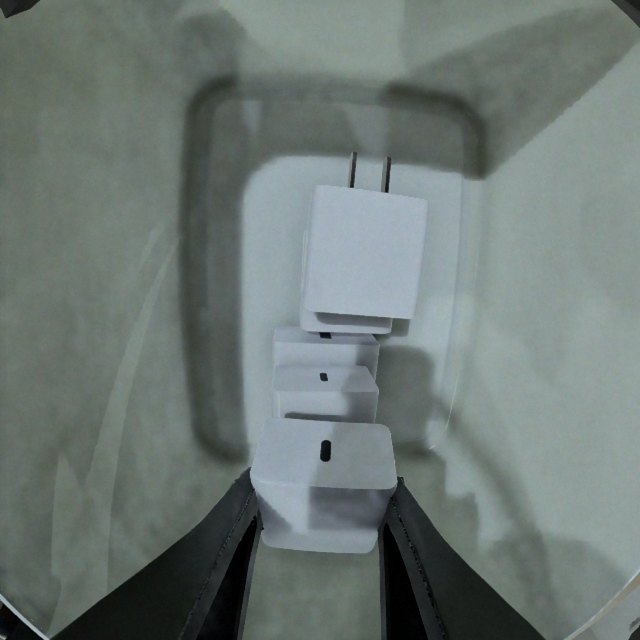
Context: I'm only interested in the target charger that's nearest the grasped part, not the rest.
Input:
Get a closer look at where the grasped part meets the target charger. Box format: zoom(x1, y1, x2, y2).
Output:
zoom(230, 340, 440, 550)
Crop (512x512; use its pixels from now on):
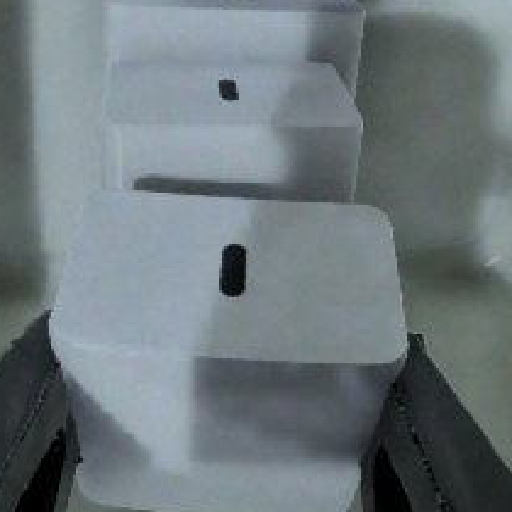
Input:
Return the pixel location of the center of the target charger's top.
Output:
(229, 245)
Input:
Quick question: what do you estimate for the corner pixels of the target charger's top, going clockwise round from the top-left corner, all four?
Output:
(105, 124), (362, 125), (332, 338), (111, 343)
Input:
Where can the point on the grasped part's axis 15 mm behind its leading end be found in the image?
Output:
(223, 382)
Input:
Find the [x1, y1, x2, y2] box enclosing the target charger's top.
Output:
[105, 124, 362, 343]
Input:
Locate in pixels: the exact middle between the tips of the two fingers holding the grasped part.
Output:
(225, 356)
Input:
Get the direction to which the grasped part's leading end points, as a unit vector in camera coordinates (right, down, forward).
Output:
[0.06, -0.42, 0.90]
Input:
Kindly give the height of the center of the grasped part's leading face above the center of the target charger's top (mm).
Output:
13.1
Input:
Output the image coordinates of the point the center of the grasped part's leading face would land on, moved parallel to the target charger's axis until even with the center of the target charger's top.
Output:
(222, 247)
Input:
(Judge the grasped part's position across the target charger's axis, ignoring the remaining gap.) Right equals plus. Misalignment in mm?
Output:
-1.1 mm
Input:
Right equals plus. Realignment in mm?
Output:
1.1 mm
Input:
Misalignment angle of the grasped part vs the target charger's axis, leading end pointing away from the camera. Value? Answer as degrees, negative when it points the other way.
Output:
-10
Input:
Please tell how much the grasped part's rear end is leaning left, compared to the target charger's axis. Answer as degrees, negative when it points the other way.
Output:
9
